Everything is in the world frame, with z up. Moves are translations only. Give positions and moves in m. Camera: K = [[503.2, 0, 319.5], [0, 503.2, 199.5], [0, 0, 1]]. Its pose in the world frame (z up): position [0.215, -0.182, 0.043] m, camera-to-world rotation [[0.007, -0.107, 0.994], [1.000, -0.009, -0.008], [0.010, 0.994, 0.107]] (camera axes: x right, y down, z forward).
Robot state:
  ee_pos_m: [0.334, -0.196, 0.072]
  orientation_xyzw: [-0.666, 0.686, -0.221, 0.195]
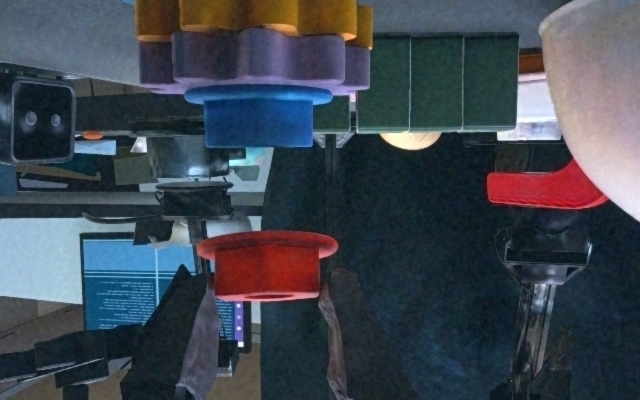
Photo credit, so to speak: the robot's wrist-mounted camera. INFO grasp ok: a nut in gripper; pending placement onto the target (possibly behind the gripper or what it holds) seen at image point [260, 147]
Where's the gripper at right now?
[0.334, -0.196, 0.072]

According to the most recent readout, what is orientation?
[-0.666, 0.686, -0.221, 0.195]
